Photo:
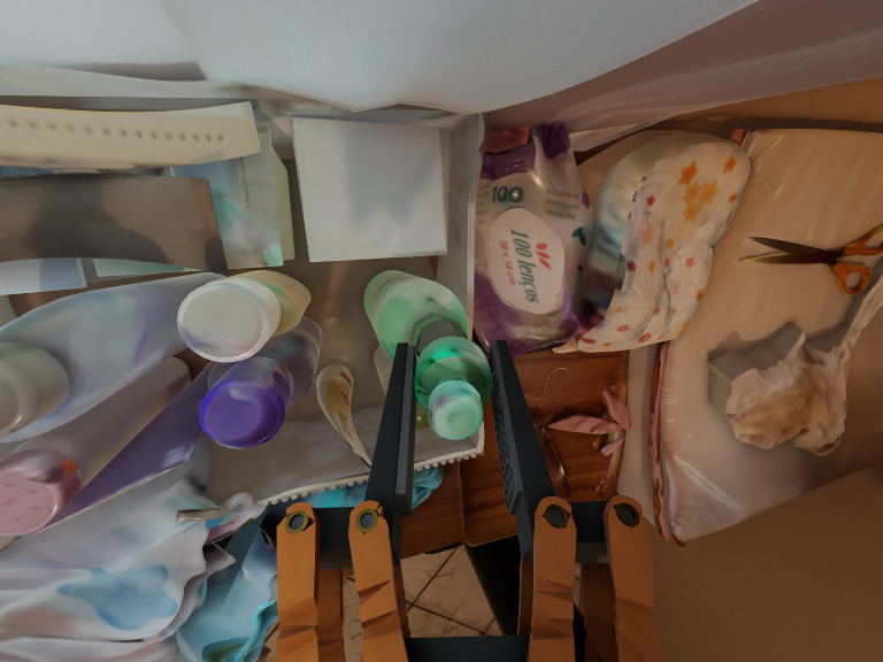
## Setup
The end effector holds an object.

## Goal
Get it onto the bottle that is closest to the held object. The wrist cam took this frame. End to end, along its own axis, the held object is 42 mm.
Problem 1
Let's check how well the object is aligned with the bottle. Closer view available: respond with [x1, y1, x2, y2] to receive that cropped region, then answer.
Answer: [360, 300, 540, 480]
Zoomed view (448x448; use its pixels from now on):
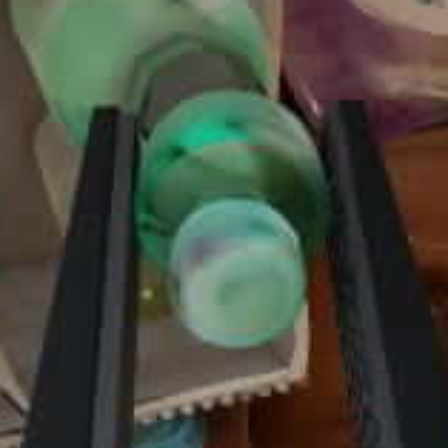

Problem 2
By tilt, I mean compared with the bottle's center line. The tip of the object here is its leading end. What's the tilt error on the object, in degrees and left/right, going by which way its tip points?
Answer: 17° right

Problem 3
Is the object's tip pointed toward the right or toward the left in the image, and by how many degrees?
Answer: Toward the right, 17°

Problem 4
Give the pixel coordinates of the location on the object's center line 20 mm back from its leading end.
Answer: [233, 223]

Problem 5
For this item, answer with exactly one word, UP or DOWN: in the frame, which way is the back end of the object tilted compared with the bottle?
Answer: DOWN

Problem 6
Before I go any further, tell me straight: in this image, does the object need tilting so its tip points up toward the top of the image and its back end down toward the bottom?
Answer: No

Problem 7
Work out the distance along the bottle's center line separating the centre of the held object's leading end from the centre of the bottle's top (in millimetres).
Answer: 13.7 mm

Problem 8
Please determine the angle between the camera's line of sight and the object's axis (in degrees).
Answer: 23°

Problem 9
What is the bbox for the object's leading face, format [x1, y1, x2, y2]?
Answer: [139, 89, 319, 255]

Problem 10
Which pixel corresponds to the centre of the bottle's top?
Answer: [205, 112]

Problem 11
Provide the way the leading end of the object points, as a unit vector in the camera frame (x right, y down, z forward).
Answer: [0.00, -0.29, 0.96]

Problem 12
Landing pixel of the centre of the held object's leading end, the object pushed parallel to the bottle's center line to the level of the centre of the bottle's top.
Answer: [208, 153]

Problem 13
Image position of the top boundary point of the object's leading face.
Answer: [230, 89]

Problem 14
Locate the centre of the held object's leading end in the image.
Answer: [229, 175]

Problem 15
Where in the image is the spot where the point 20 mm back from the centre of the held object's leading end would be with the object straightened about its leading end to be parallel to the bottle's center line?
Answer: [267, 214]

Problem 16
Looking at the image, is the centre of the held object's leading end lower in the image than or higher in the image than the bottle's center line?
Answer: Lower

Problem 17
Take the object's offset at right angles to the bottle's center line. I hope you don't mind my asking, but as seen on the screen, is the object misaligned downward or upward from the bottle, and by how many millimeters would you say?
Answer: Downward, 8.6 mm
